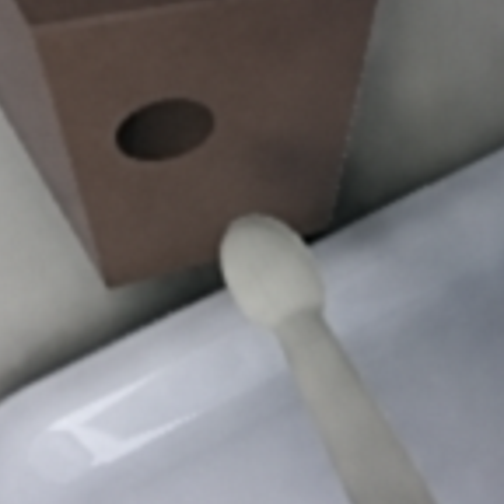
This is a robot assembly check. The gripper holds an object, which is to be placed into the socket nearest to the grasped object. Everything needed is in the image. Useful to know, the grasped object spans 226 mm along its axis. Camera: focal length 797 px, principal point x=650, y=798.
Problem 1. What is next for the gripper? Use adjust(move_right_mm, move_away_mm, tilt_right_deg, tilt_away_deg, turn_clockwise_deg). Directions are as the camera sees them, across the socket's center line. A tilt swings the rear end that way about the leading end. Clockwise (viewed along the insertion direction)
adjust(-4.4, 0.2, 0, 3, 0)
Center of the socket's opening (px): x=166, y=131
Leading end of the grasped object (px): x=244, y=221
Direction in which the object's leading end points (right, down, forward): [-0.42, -0.86, -0.27]
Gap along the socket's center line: 14.9 mm
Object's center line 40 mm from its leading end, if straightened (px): x=368, y=457
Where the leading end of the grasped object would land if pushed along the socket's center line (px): x=191, y=120
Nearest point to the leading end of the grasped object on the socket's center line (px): x=219, y=231
